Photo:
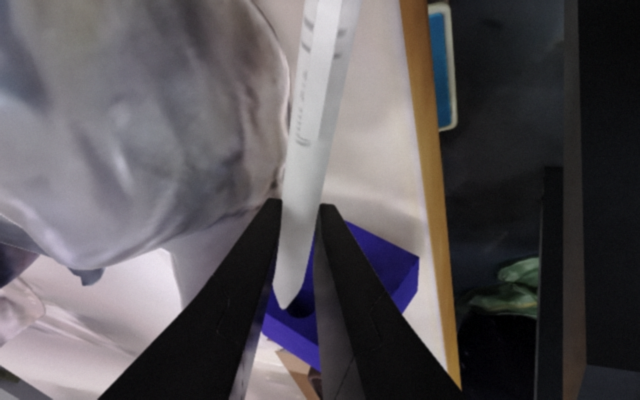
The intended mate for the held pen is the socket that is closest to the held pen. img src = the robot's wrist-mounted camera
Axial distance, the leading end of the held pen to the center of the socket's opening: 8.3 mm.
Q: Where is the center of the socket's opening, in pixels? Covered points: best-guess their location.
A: (301, 303)

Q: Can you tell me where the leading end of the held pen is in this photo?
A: (282, 309)

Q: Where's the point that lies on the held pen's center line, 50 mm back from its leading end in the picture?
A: (296, 228)

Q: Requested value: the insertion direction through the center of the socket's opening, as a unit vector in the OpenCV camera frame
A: [0.11, 0.64, 0.76]

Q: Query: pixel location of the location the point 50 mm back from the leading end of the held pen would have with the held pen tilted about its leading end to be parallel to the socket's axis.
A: (254, 224)

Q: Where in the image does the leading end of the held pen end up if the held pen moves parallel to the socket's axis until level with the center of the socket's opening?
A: (286, 320)

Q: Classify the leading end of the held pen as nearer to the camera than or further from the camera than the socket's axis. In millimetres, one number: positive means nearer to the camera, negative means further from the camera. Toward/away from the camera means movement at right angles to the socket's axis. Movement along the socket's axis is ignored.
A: 4.8

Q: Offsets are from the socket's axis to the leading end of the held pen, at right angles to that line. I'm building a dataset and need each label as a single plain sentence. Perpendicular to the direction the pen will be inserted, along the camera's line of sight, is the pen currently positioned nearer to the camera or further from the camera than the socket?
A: It is positioned nearer to the camera.

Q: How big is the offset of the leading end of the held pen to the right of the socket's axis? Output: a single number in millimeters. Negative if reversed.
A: -6.9

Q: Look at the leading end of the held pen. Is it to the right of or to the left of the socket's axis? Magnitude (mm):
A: Left, 6.9 mm

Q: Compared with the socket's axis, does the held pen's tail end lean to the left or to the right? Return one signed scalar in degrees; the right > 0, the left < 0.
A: 13

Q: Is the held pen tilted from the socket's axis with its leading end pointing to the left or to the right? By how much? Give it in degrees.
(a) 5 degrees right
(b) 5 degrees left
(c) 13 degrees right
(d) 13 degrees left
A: d

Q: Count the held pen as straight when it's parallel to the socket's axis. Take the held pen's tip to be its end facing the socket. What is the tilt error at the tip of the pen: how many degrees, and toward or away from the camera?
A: 5° away from the camera

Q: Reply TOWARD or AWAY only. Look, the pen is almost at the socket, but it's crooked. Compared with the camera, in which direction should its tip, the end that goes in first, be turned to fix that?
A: TOWARD
